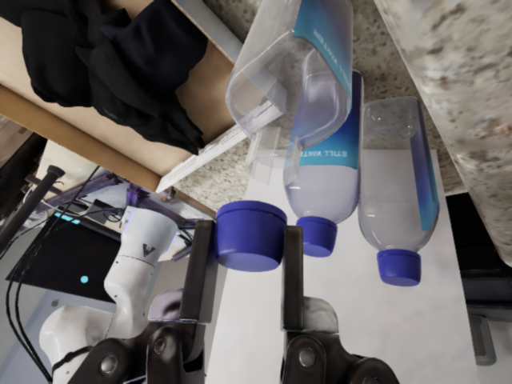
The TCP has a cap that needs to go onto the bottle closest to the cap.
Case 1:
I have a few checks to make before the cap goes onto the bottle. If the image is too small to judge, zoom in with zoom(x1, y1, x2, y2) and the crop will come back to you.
zoom(180, 110, 360, 290)
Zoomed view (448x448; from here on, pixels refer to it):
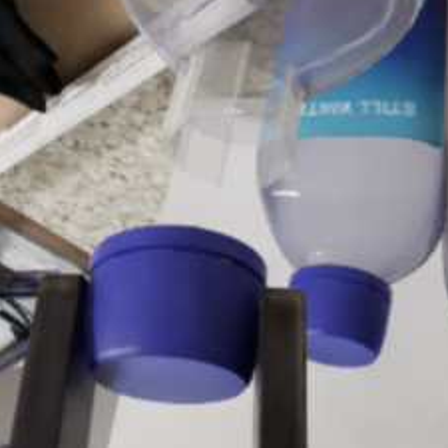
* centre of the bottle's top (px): (225, 153)
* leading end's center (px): (179, 264)
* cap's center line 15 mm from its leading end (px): (172, 344)
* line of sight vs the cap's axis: 63.3°
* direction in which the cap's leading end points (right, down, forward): [0.07, -0.84, 0.53]
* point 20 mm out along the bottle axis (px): (206, 242)
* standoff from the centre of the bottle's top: 23.6 mm
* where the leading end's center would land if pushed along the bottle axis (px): (204, 160)
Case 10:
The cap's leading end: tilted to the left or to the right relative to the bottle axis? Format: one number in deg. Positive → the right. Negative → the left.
-7.7
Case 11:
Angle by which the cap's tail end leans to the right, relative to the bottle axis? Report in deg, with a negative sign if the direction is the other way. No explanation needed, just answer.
7.7
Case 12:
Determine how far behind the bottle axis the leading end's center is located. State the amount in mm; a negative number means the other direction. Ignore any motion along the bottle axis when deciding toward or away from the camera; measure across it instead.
4.1
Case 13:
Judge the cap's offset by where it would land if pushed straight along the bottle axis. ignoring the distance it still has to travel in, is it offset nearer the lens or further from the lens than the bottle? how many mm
further from the lens, 4.1 mm
